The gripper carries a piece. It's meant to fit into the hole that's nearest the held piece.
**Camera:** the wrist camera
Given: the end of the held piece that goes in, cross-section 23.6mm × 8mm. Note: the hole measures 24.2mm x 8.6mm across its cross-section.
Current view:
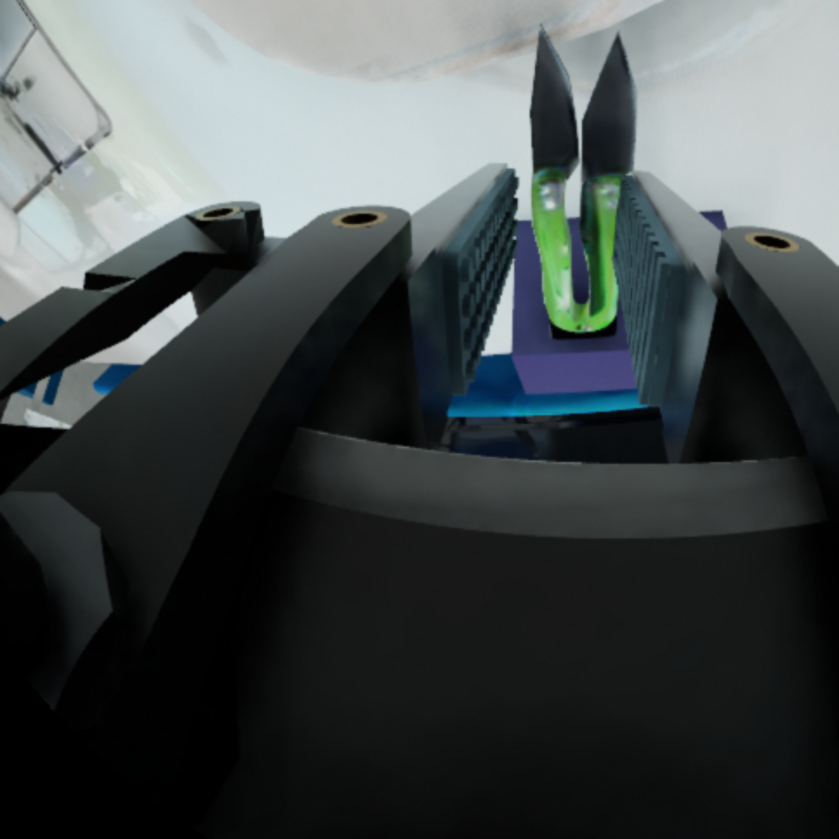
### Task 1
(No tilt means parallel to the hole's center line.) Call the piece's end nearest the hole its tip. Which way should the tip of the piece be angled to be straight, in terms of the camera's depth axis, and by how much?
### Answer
Away from the camera, 3°
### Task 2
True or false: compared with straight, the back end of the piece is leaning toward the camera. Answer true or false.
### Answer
false
